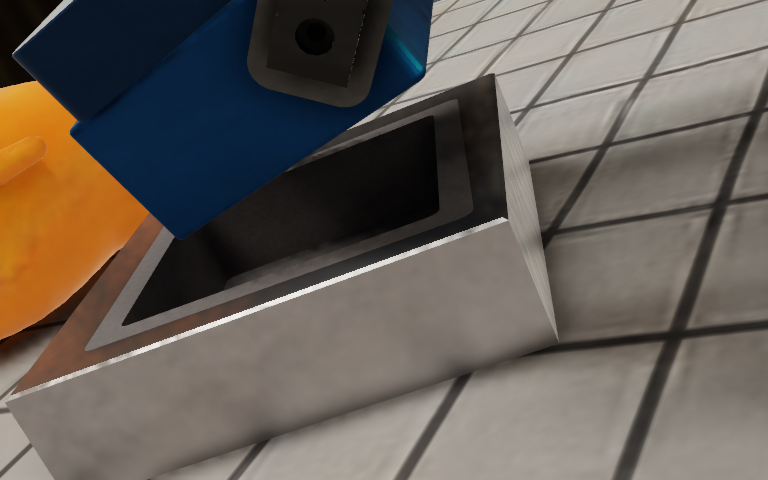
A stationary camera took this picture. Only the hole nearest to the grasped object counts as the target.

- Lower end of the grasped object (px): (317, 95)
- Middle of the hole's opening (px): (294, 210)
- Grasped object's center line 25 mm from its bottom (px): (240, 8)
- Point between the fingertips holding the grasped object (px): (331, 14)
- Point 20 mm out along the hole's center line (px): (255, 131)
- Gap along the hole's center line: 21.0 mm
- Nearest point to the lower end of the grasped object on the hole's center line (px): (253, 127)
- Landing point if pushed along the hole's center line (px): (356, 179)

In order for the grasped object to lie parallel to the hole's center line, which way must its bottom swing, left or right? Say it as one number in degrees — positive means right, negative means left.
-17

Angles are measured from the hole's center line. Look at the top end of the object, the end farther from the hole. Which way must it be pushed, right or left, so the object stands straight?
Right

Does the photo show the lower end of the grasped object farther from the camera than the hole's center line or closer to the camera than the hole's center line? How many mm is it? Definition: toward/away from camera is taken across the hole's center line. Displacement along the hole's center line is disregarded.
Farther, 1.5 mm

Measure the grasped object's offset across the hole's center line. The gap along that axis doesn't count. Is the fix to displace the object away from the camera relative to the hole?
No

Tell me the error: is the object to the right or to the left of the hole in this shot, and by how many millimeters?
To the right, 15.6 millimeters

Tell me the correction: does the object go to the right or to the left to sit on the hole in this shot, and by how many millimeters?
To the left, 15.6 millimeters

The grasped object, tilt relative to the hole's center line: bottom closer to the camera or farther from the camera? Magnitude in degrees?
Farther, 3 deg

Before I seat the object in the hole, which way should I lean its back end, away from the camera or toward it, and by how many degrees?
Away from the camera, by 3 degrees.

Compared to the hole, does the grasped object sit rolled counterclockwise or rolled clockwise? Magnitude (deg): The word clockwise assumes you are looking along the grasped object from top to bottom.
Clockwise, 8 deg
